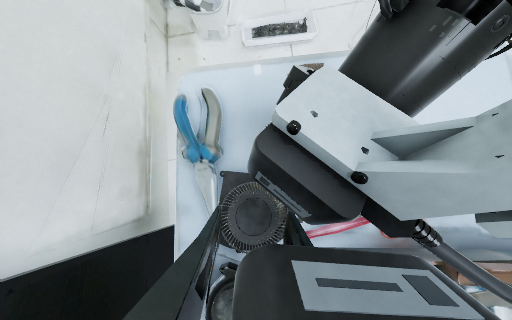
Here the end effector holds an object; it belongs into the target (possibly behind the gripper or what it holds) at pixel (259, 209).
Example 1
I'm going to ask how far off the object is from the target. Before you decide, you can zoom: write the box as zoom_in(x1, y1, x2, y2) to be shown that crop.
zoom_in(200, 160, 310, 270)
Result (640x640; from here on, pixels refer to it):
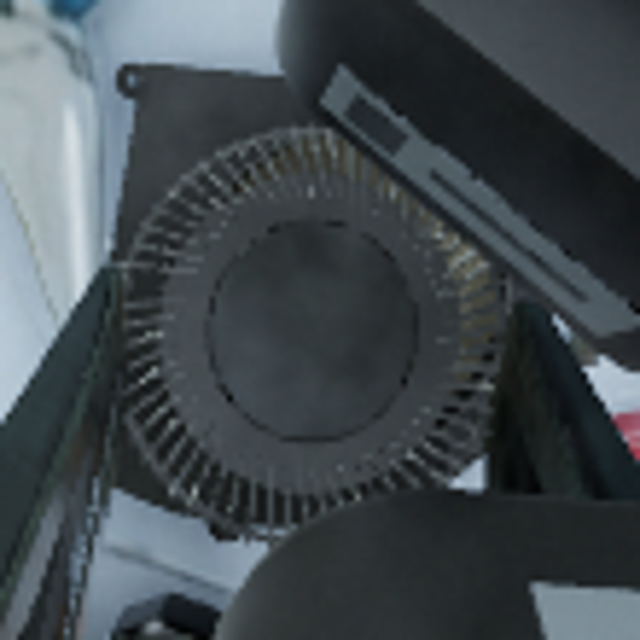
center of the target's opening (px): [348, 290]
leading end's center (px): [311, 325]
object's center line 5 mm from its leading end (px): [313, 327]
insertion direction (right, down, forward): [0.09, 0.11, 0.99]
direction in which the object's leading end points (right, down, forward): [-0.07, 0.27, 0.96]
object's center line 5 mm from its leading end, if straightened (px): [307, 333]
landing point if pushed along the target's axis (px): [333, 274]

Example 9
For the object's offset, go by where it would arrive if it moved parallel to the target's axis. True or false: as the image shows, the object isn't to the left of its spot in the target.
False

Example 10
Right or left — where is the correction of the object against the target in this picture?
Right

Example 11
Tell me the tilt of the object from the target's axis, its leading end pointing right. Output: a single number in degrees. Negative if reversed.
-9

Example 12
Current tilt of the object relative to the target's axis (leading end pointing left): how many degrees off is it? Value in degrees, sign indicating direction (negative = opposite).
9

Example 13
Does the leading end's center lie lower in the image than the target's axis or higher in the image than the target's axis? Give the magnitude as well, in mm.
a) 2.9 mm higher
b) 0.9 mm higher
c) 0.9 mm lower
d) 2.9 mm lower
a
